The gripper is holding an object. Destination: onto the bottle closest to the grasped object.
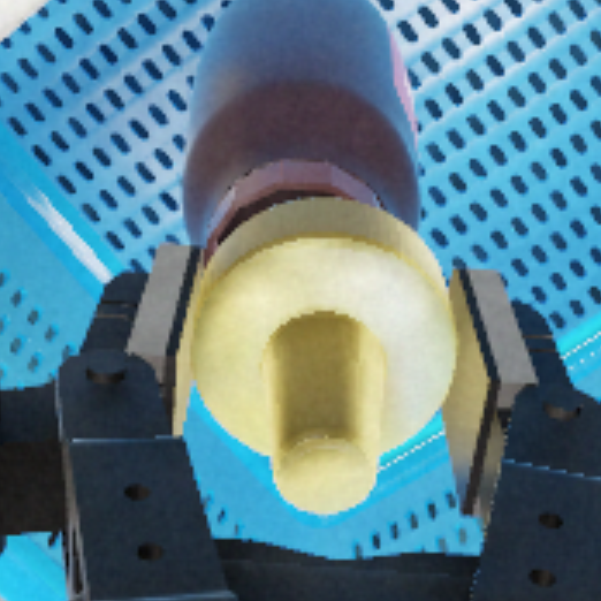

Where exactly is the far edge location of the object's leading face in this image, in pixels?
(321, 419)
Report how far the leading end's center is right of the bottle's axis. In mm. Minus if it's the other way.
+4
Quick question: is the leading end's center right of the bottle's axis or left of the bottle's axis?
Right
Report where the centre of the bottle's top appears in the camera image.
(299, 271)
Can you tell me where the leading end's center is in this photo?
(323, 313)
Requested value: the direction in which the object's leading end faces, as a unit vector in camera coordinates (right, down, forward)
[0.05, -0.36, 0.93]
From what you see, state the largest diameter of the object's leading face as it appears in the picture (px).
250
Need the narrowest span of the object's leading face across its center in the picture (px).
221
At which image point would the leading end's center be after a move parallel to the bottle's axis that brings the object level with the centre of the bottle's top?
(322, 263)
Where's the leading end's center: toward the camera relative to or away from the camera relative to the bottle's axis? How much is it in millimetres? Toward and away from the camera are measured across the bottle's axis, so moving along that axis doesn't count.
2 mm toward
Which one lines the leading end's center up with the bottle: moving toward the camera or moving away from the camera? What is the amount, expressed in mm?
2 mm away
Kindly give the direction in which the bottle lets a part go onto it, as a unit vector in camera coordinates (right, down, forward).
[0.05, -0.36, 0.93]
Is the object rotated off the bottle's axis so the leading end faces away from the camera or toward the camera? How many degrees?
0 degrees
